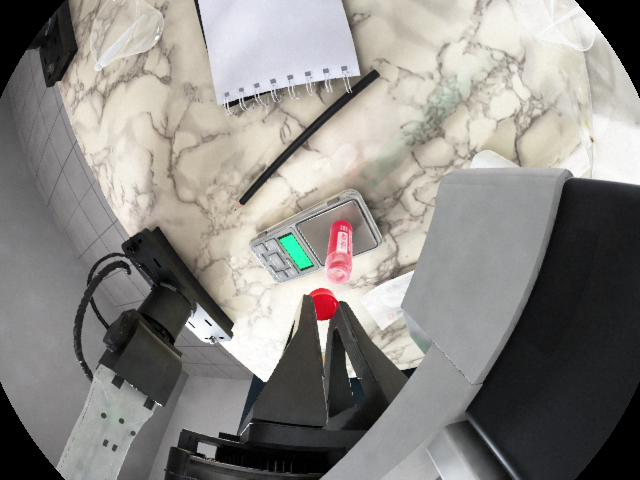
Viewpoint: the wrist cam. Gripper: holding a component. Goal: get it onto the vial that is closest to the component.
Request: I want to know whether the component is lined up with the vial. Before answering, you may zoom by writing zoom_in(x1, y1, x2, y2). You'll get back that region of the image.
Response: zoom_in(280, 240, 380, 340)
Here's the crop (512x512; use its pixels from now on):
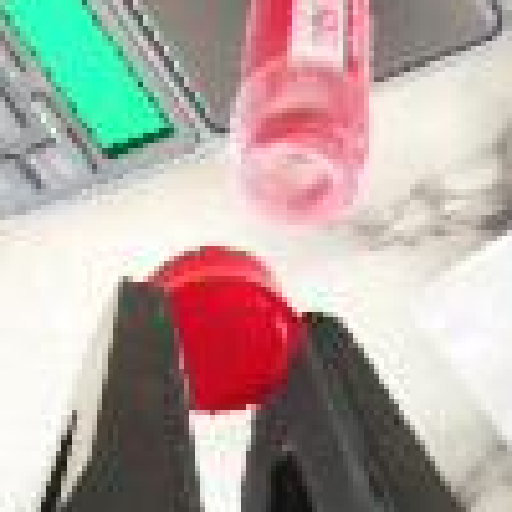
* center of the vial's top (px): x=297, y=185
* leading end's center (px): x=210, y=304
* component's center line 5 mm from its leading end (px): x=214, y=329
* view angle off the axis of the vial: 42 degrees
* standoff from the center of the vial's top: 23.4 mm
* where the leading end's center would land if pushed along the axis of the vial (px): x=230, y=169

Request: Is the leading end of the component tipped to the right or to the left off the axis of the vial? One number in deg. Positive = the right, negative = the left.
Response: -10

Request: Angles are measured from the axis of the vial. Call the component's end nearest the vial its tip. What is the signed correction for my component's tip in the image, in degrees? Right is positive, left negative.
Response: 10°

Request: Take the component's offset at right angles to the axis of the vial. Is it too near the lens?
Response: Yes

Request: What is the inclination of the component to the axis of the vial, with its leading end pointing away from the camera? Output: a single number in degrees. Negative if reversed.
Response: +14

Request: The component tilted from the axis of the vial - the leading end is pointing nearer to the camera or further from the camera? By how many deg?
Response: further, 14 degrees
